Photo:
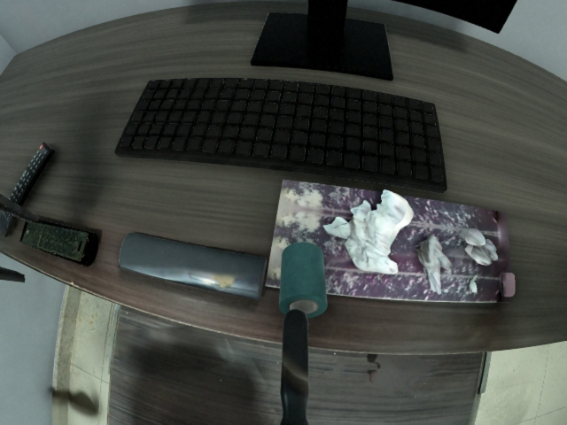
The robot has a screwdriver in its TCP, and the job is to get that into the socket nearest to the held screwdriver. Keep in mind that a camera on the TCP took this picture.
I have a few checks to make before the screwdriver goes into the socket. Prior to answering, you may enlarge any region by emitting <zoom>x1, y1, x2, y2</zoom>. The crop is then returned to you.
<zoom>230, 300, 340, 410</zoom>
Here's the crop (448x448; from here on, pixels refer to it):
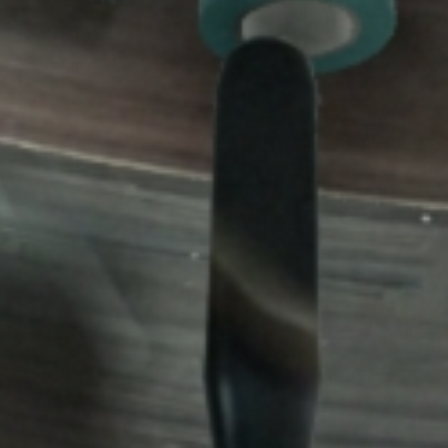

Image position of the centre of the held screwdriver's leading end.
(266,42)

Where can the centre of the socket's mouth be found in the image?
(297,29)

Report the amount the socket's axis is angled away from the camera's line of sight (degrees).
59°

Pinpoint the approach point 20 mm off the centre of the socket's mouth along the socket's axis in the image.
(298,124)

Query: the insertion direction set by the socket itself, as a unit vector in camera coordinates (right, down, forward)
[0.03, -0.64, 0.77]

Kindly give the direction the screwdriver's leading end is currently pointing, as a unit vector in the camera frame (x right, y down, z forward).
[0.03, -0.64, 0.77]

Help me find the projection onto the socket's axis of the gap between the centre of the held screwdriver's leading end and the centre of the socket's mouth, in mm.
3.2 mm

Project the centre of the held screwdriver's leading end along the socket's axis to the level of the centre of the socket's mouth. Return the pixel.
(266,28)

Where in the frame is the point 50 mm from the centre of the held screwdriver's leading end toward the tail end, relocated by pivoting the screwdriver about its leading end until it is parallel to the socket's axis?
(263,300)
